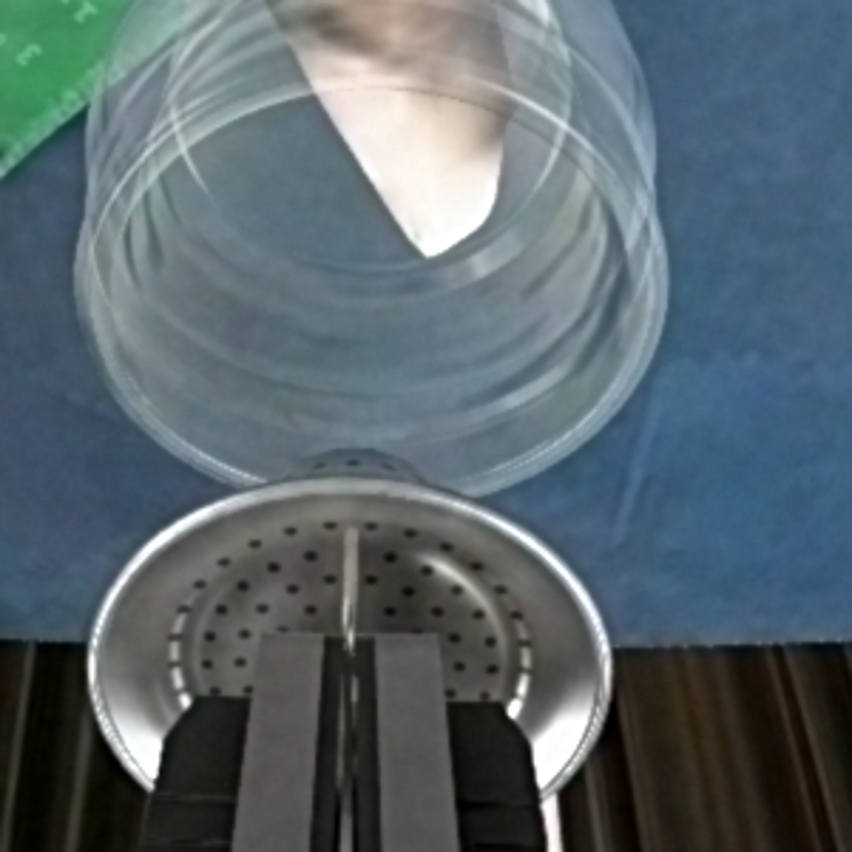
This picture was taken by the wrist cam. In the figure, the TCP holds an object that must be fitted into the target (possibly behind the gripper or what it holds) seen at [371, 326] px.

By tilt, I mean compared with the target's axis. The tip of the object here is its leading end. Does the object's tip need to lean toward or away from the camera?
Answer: It needs to lean toward the camera.

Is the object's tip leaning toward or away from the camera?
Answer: It's leaning away from the camera.

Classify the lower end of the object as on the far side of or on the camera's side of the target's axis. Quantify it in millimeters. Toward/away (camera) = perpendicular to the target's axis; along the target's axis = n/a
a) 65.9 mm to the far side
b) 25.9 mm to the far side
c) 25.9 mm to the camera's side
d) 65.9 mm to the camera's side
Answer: b
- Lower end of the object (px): (353, 528)
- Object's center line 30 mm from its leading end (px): (347, 726)
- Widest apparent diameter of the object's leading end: 196 px
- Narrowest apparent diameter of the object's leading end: 161 px
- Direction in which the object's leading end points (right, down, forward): [0.01, -0.52, 0.85]
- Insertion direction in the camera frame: [0.00, -0.74, 0.67]
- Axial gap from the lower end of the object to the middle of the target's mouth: 3.0 mm
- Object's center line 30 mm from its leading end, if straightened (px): (351, 783)
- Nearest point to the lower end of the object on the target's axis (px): (371, 348)
